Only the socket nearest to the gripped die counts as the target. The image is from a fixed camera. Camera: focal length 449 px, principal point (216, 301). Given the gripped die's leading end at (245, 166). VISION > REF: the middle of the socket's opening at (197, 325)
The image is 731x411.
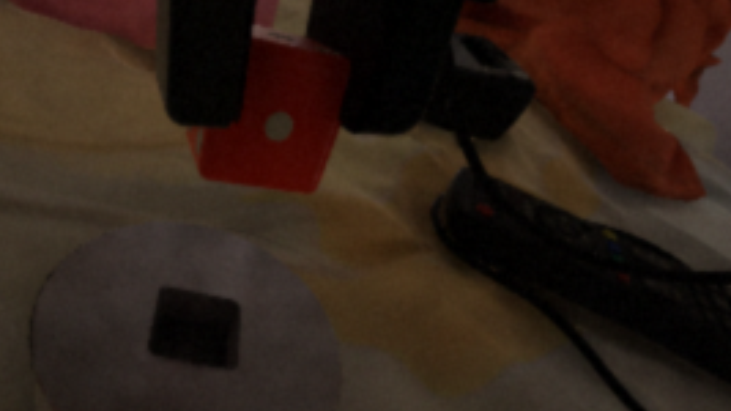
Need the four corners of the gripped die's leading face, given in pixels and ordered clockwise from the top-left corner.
(183, 137), (282, 154), (317, 199), (197, 182)
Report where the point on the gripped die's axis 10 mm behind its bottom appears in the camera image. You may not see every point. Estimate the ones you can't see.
(266, 87)
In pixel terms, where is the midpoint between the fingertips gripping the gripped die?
(272, 105)
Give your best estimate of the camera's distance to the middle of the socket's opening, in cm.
8.4 cm
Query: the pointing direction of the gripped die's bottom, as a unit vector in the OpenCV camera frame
[-0.21, 0.78, 0.59]
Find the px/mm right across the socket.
5.4
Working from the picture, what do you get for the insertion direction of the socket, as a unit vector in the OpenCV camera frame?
[-0.24, 0.63, 0.74]
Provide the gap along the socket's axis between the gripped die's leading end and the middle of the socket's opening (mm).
33
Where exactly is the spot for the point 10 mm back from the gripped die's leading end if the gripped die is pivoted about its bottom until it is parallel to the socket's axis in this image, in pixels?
(270, 94)
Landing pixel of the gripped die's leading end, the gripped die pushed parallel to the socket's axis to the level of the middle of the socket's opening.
(194, 316)
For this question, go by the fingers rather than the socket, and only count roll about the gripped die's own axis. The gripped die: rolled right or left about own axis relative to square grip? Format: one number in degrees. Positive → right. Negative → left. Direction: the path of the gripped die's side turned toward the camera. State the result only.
0
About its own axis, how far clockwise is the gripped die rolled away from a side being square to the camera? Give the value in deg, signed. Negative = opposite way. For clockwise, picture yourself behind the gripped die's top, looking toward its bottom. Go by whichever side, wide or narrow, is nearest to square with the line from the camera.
-18
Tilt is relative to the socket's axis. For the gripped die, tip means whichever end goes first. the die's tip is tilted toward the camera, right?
yes
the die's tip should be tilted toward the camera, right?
no
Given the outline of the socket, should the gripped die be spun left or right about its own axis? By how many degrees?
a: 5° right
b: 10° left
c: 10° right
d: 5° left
b
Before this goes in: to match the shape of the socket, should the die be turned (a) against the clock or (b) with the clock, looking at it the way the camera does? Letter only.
b
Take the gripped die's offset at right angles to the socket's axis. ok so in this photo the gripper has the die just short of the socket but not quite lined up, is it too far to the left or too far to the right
too far to the left
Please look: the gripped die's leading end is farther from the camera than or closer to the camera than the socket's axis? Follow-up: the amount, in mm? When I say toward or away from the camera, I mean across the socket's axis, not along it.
2 mm farther
